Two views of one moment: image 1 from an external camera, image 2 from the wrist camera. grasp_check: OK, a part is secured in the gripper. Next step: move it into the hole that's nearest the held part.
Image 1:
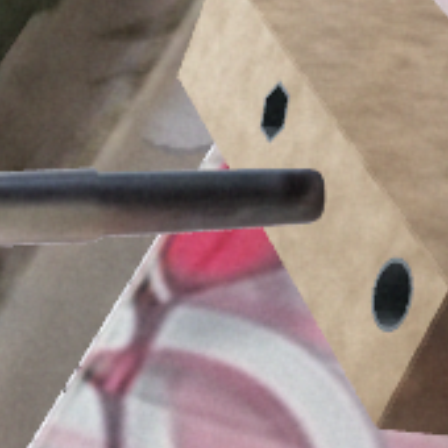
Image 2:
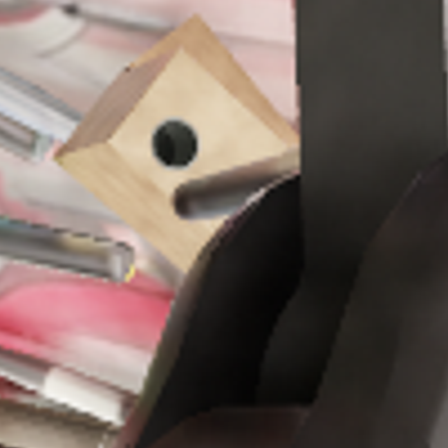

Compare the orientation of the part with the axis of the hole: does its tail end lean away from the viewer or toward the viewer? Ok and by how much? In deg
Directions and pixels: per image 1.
Away, 19 degrees
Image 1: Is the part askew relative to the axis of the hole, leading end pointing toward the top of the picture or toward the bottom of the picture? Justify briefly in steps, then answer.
Leading end at (323, 195)
30 mm back along its center line: (60, 206)
If it were straight, that would be at (76, 170)
The difference has a component of 35.7 px toward the bottom of the picture
At about 8.3 px/mm, that's 35.7 / 8.3 = 4.3 mm
Its tail end leans asin(4.3 / 30) = 8° that way, so its leading end points toward the top of the picture
Final answer: Up
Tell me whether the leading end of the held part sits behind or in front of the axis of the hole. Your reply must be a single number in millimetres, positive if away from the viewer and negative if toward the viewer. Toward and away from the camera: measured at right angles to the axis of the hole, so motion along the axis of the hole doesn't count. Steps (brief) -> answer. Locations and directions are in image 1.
Image 1: leading end at (323, 195), hole at (391, 294)
Image 2: leading end at (183, 203), hole at (175, 144)
Let g be the gap along the axis, d the offset away from image 1's camera, and s the offset downward in image 1
s ≈ -11.0 mm
In image 1 it looks 8.8 mm out along the axis: 0.88 g + 0.48 d + 0.01 s = 8.8
In image 2 it looks -1.3 mm out along the axis: 0.38 g + 0.85 d + 0.37 s = -1.3
Solving: g = 11.0 mm, d = -1.7 mm
Final answer: -1.7
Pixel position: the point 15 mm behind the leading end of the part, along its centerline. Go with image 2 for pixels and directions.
(248, 188)
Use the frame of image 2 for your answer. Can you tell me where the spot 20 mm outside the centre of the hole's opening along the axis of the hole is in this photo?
(222, 131)
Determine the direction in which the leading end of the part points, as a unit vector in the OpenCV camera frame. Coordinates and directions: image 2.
[-0.68, 0.12, 0.72]
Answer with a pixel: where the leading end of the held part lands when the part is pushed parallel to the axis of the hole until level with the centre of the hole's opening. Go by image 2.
(158, 207)
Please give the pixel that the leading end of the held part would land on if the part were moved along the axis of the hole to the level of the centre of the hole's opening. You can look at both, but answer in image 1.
(414, 204)
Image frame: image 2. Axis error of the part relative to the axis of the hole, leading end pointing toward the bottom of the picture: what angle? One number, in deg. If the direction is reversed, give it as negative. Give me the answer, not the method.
1
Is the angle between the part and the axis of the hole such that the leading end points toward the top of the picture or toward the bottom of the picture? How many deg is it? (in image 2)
Down, 1 degree
